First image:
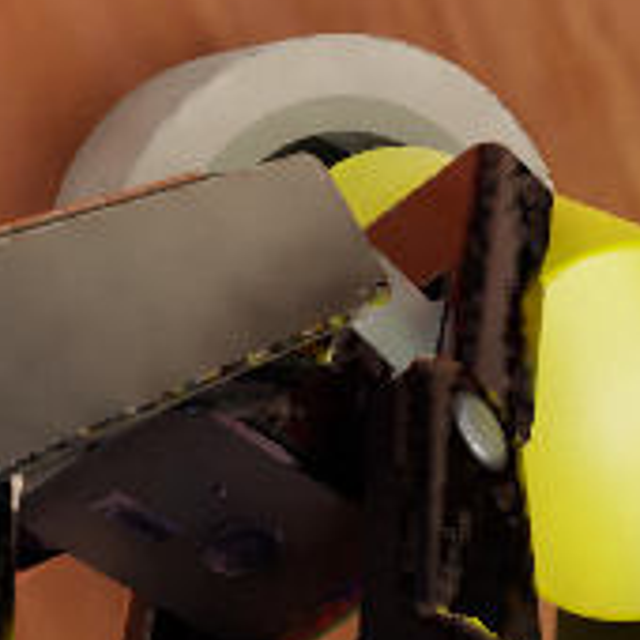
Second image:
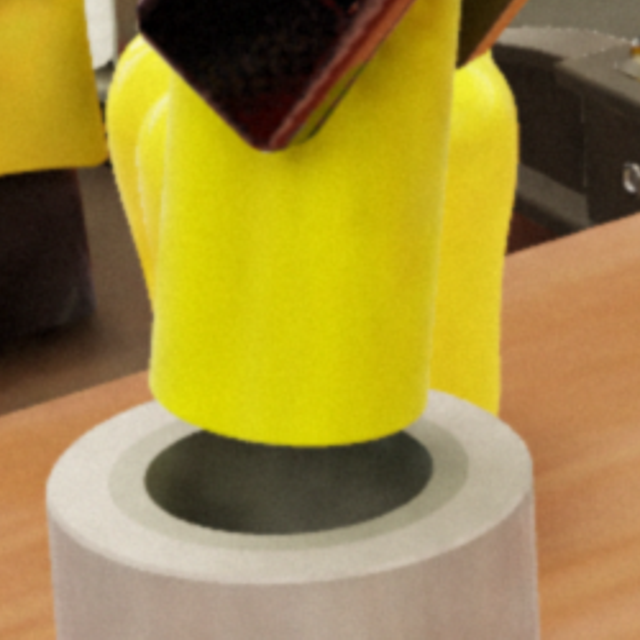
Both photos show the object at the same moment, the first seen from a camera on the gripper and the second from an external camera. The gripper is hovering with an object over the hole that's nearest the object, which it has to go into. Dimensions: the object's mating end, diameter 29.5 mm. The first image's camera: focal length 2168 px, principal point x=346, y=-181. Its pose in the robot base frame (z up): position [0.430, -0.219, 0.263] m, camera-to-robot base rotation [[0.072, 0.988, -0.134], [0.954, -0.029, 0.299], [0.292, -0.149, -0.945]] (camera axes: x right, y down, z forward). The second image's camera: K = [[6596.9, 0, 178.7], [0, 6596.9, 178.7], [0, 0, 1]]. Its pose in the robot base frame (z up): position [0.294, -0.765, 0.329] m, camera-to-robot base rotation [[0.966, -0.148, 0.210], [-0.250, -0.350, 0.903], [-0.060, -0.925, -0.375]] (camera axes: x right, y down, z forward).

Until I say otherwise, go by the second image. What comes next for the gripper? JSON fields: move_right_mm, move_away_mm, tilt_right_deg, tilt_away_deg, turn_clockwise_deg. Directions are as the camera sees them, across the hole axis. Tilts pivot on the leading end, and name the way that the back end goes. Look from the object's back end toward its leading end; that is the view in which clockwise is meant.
{"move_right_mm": -0.4, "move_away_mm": -3.2, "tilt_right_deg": -7, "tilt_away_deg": -2, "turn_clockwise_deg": 0}
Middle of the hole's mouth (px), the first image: x=347, y=276
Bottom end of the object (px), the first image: x=397, y=289
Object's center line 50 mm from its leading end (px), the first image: x=598, y=402
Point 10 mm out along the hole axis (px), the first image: x=375, y=281
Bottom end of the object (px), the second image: x=288, y=394
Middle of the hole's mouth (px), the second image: x=288, y=472
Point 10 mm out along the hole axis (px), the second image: x=283, y=385
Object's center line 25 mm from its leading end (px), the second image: x=304, y=171
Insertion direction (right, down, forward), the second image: [0.06, 0.93, 0.38]
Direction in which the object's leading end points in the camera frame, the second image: [-0.06, 0.94, 0.34]
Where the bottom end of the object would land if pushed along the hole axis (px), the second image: x=292, y=459
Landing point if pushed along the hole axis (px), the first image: x=374, y=285
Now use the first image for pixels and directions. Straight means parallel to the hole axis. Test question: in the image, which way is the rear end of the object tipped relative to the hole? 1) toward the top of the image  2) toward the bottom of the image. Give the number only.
2
